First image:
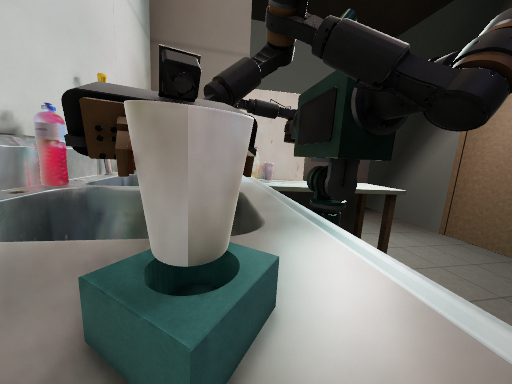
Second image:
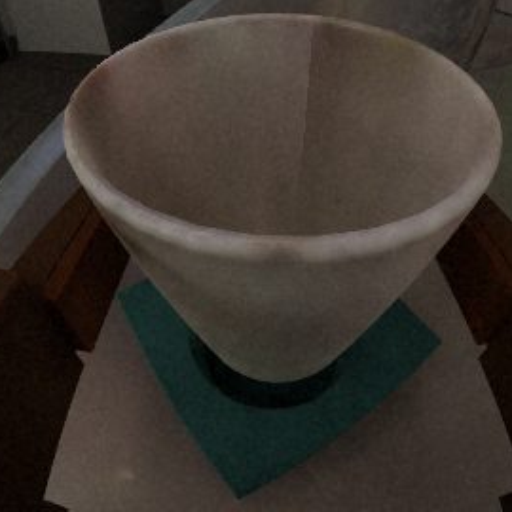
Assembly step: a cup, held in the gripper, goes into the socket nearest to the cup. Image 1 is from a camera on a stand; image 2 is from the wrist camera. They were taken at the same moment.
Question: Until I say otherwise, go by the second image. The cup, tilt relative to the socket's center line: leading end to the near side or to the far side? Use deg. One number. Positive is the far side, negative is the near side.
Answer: -6
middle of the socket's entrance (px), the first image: (194, 265)
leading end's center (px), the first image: (191, 244)
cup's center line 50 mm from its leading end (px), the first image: (193, 162)
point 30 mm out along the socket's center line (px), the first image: (194, 219)
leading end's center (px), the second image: (277, 313)
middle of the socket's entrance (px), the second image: (271, 326)
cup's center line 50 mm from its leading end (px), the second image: (280, 198)
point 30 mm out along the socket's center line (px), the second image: (272, 295)
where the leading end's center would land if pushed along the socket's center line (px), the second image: (276, 326)
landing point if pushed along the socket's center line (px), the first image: (191, 266)
